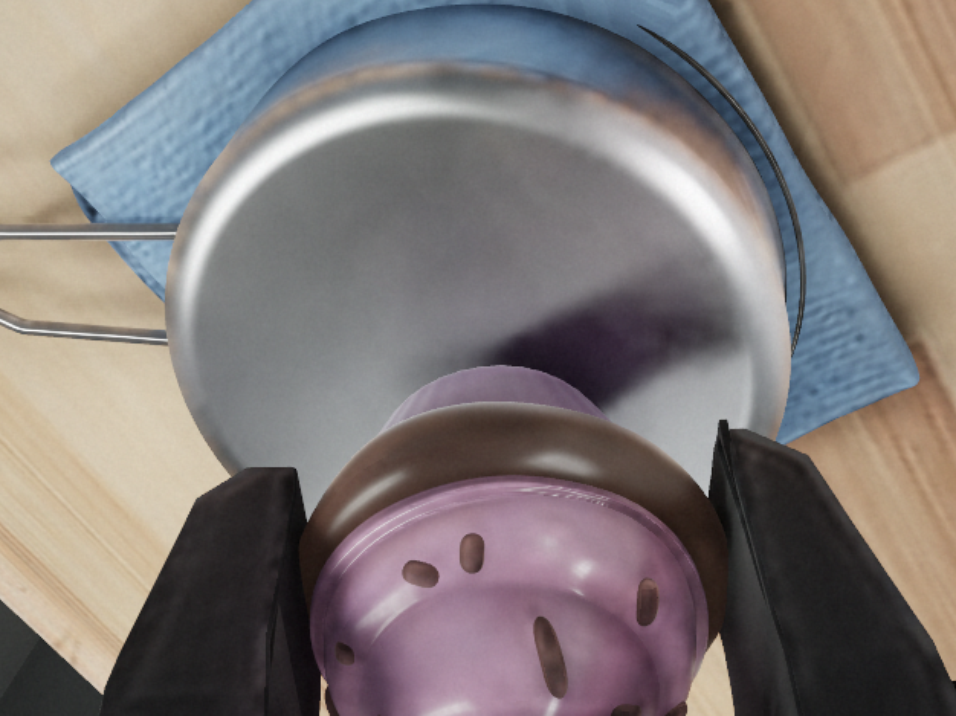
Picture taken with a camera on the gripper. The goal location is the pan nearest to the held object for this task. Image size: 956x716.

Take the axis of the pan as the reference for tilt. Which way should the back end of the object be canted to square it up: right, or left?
It should be canted left.
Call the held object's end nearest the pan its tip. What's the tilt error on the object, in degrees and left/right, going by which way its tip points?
12° left
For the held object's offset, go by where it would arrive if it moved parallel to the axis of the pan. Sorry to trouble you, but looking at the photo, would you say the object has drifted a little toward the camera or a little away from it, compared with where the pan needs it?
away
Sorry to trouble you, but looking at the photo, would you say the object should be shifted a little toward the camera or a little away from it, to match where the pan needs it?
toward
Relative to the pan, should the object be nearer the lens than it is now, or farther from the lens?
Nearer
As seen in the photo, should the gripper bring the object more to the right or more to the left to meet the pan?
It should bring it more to the left.
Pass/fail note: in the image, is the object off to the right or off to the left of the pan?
Off to the right
